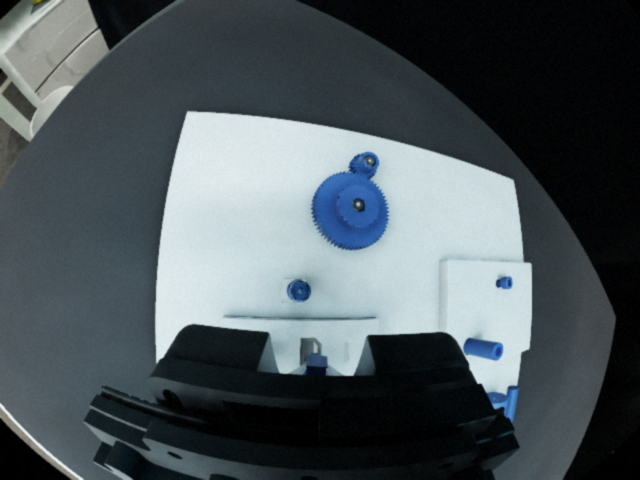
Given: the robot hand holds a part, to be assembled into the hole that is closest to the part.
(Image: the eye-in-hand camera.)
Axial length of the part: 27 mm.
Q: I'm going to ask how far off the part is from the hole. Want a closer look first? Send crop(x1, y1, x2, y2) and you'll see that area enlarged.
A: crop(270, 300, 370, 400)
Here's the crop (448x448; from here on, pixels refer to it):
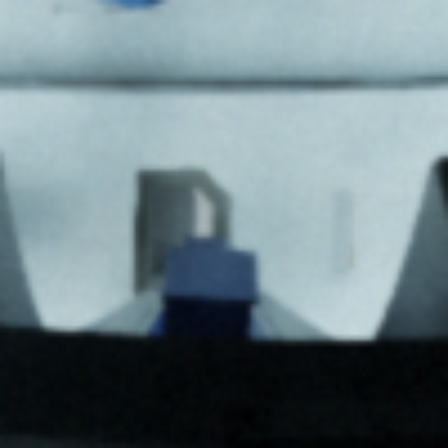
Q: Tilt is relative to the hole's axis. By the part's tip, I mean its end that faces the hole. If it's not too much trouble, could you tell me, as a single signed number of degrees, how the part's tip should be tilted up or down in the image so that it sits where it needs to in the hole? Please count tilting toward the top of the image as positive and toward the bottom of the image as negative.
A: -7°
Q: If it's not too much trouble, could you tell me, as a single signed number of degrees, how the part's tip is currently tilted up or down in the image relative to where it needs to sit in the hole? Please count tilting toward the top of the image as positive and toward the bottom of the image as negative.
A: +7°
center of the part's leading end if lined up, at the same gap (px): (205, 265)
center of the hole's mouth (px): (182, 241)
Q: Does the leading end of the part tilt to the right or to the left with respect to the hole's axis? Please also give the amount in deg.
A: right, 15°
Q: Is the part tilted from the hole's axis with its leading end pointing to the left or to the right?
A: right
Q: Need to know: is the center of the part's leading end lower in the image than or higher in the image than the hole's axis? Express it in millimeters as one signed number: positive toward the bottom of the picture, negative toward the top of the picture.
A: 4
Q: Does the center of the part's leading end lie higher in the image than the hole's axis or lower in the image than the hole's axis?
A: lower
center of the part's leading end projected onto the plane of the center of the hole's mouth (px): (185, 262)
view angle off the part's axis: 24°
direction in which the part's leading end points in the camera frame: [0.00, 0.05, 1.00]
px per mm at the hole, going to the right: 6.2
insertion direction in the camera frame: [-0.26, 0.16, 0.95]
